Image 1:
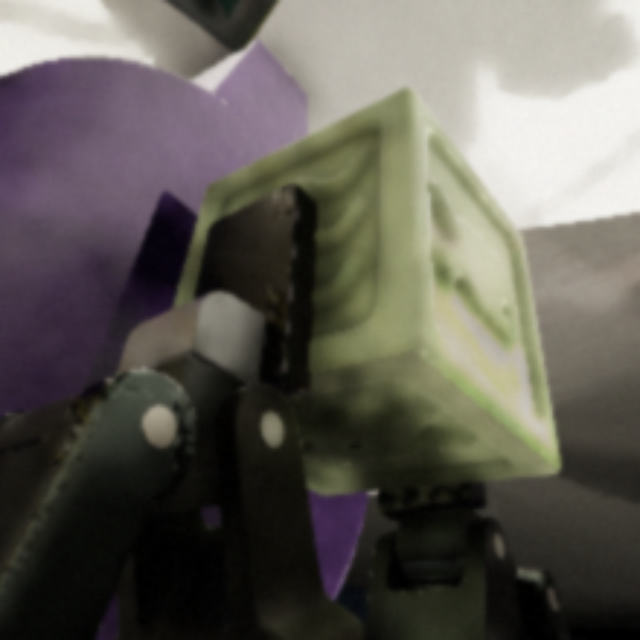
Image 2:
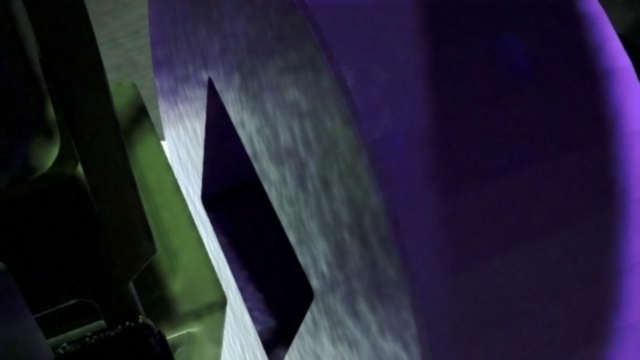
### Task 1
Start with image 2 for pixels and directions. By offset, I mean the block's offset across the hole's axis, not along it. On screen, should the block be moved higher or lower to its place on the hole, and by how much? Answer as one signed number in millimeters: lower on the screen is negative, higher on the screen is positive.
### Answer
-2.7 mm
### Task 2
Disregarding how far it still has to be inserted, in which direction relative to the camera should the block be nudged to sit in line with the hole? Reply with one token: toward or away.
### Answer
away
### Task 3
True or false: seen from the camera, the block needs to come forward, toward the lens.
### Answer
False
